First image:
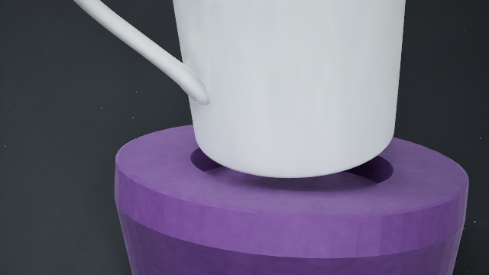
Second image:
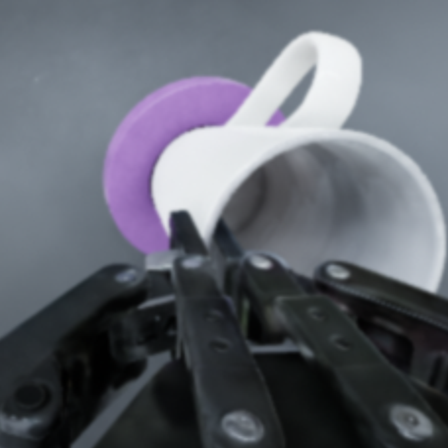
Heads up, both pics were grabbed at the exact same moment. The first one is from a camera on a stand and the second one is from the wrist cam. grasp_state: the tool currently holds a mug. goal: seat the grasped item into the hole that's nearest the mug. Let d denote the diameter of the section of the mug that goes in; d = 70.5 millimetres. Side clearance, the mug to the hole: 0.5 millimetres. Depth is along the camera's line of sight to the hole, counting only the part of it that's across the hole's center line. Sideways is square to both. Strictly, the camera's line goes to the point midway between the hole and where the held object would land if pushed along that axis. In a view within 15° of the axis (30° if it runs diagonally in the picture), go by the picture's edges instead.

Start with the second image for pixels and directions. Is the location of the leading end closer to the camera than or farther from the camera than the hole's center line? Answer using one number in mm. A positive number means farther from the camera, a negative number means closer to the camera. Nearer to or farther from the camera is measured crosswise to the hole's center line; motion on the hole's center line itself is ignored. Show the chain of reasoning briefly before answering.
The second image: leading end at (208, 184), hole at (204, 179)
The first image: leading end at (294, 131), hole at (291, 162)
Let g be the gap along the axis, d the offset away from the second image's camera, and s the offset to the right in the second image
s ≈ -0.3 mm
In the second image it looks 3.8 mm out along the axis: 0.54 g + 0.84 d = 3.8
In the first image it looks 10.8 mm out along the axis: 0.97 g + 0.26 d + 0.01 s = 10.8
Solving: g = 12.0 mm, d = -3.2 mm
So: -3.2
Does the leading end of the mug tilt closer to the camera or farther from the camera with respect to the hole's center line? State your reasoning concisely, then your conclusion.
If it were straight, the mug would be seen about 33° from end-on
It's seen about 20° from end-on
Its back end leans 33 - 20 = 13° closer to the camera, so its leading end points farther from the camera
So: Farther
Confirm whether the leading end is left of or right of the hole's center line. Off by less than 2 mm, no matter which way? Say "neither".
neither
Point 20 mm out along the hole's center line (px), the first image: (295, 106)
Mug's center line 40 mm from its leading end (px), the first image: (290, 24)
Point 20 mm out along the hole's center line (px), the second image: (217, 193)
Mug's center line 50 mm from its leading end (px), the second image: (239, 204)
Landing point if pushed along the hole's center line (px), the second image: (201, 176)
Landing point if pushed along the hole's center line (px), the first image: (292, 164)
